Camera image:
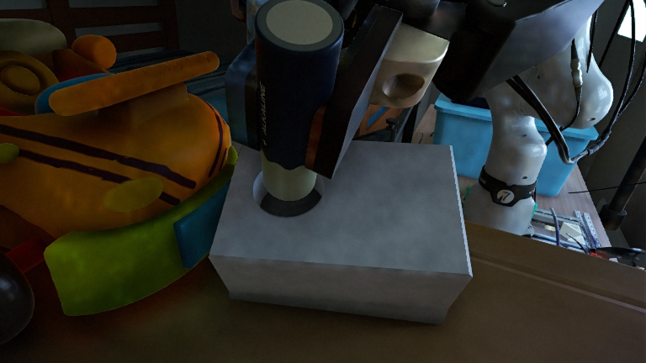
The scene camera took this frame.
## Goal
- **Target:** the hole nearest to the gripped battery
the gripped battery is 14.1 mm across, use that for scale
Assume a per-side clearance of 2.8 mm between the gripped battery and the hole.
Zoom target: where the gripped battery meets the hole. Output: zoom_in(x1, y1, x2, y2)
zoom_in(100, 10, 430, 340)
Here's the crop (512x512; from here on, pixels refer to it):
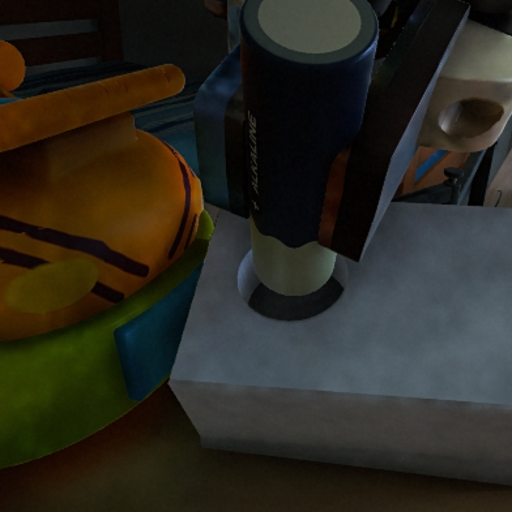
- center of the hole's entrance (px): [292, 273]
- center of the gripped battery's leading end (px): [293, 264]
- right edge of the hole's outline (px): [347, 265]
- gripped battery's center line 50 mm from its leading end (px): [309, 21]
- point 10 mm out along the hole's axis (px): [286, 238]
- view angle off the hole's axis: 36 degrees
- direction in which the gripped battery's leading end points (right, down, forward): [-0.11, 0.49, 0.87]
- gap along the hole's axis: 2.2 mm
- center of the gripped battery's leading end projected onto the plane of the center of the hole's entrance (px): [294, 271]
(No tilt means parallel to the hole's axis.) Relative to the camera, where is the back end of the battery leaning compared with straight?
Toward the camera
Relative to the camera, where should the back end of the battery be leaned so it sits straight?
Away from the camera
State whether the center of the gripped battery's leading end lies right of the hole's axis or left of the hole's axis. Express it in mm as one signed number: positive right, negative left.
0.4
